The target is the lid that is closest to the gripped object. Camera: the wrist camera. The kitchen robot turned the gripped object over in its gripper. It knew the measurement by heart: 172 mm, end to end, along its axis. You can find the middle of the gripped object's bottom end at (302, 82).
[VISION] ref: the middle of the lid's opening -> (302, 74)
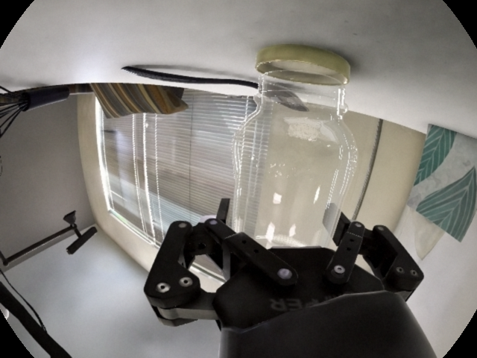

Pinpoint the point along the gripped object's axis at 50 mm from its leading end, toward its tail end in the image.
(295, 153)

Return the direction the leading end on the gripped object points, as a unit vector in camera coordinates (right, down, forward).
[0.07, -0.95, -0.30]

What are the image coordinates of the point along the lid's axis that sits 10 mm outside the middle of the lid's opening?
(300, 88)

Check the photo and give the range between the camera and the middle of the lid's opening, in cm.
13.8 cm

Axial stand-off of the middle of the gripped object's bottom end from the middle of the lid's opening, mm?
5.9 mm

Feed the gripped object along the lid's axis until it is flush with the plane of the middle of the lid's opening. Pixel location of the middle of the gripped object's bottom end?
(302, 73)

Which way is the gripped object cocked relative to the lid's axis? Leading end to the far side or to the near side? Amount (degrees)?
Far side, 3°

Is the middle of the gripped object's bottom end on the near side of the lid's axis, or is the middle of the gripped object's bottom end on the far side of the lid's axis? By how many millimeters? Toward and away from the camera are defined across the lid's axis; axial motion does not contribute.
Can't tell exactly from this view: somewhere between 12.0 mm to the near side and 3.0 mm to the far side. A closer look or another angle would help.

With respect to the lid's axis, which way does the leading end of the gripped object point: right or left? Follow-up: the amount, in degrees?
Left, 2°

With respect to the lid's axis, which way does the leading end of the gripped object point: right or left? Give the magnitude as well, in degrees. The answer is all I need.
Left, 2°
